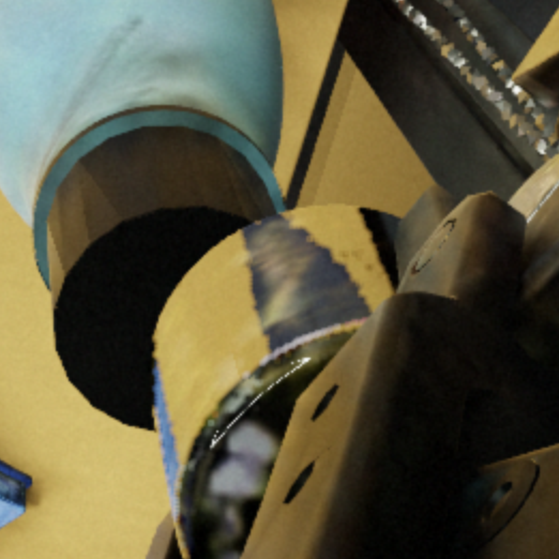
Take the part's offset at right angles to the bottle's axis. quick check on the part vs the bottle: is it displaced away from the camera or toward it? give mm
toward the camera, 4.0 mm

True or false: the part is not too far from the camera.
True

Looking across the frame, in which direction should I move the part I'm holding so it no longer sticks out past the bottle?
To the left.

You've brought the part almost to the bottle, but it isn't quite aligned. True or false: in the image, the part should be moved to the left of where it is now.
True
